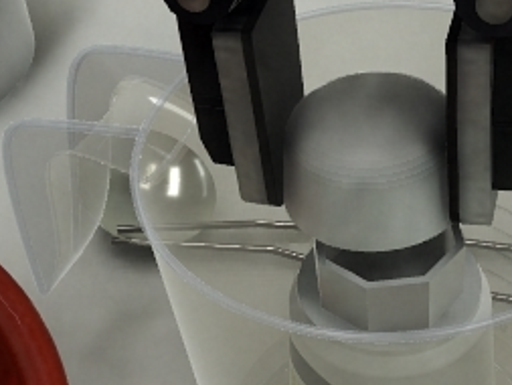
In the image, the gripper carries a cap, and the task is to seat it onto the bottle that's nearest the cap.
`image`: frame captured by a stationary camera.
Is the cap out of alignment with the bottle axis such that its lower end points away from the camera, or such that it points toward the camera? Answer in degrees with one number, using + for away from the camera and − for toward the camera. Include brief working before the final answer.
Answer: Lower end at x=376, y=186
10 mm back along its center line: x=372, y=141
If it were straight, that would be at x=374, y=142
The difference has a component of 1.0 px away from the camera
At about 3.88 px/mm, that's 1.0 / 3.88 = 0.3 mm
Its top leans asin(0.3 / 10) = 2° that way, so its lower end points toward the camera
Answer: -2

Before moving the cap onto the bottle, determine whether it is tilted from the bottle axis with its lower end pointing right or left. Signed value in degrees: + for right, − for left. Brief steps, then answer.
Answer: Lower end at x=376, y=186
10 mm back along its center line: x=372, y=141
If it were straight, that would be at x=374, y=142
The difference has a component of 2.0 px left
At about 6.06 px/mm, that's 2.0 / 6.06 = 0.3 mm
Its top leans asin(0.3 / 10) = 2° that way, so its lower end points right
Answer: 2

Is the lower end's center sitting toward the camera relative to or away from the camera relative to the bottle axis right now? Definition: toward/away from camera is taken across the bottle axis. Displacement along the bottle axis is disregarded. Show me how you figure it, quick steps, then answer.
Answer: Lower end at x=376, y=186, bottle at x=387, y=232
Gap along the axis ≈ 4.1 mm
Pushed straight on, it lands at x=376, y=203
Its miss has a component of 29.2 px away from the camera
Scale that way ≈ 4.02 px/mm
Offset = 29.2 / 4.02 = 7.3 mm
Answer: away

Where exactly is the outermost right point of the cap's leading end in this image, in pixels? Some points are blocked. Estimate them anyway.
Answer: x=471, y=181

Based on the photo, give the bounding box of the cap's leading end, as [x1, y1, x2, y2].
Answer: [282, 129, 471, 251]

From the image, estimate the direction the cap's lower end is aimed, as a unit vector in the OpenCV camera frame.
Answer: [0.15, 0.75, 0.65]

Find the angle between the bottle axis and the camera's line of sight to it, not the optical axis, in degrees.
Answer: 46°

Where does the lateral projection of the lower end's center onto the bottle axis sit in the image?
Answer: x=386, y=215
